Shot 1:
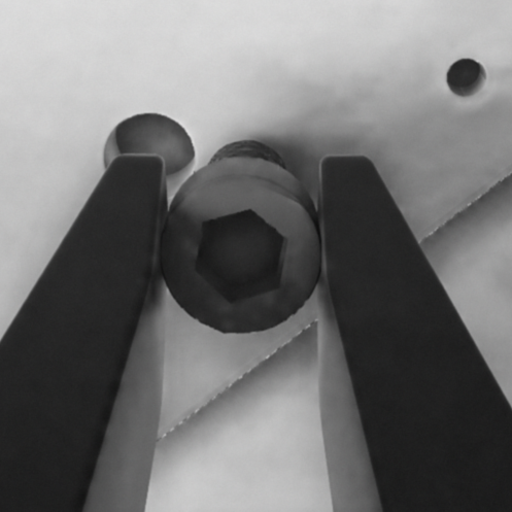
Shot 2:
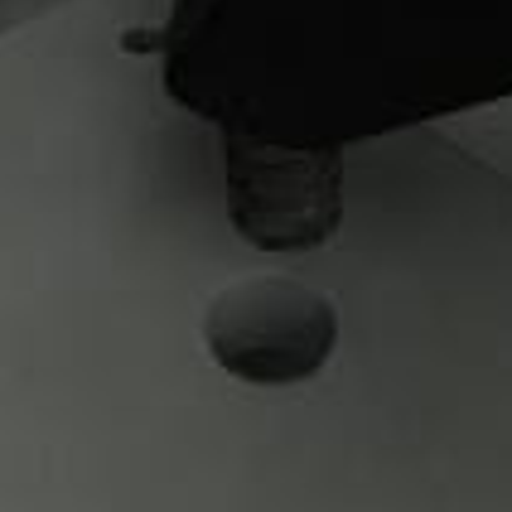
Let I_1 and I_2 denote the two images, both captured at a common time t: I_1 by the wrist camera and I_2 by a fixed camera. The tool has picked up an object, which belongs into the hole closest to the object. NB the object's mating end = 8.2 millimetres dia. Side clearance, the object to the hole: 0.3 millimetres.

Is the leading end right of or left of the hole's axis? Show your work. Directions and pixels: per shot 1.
Leading end at [246, 180], hole at [149, 158]
Gap along the axis ≈ 0.5 mm
Pushed straight in, it lands at [246, 179]
Its miss has a component of 98.9 px right
Scale that way ≈ 10.17 px/mm
Offset = 98.9 / 10.17 = 9.7 mm
So: right
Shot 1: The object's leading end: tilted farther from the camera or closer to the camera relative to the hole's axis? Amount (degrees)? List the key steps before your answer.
If it were straight, the object would be seen about 16° from end-on
It's seen about 12° from end-on
Its tail end leans 16 - 12 = 4° closer to the camera, so its leading end points farther from the camera
So: 4 degrees farther
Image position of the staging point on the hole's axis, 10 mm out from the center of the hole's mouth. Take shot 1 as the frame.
[139, 186]
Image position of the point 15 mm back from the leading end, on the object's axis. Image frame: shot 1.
[243, 216]
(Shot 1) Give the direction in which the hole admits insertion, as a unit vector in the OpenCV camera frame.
[0.05, -0.16, 0.99]
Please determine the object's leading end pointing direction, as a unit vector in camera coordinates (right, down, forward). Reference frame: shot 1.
[0.04, -0.10, 0.99]
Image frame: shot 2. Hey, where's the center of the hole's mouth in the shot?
[270, 324]
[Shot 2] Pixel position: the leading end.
[285, 213]
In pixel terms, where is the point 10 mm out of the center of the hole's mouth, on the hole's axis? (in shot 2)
[274, 231]
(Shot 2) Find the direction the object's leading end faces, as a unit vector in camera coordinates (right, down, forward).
[0.04, 0.75, 0.66]
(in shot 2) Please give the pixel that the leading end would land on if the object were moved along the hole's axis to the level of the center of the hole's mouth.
[285, 217]
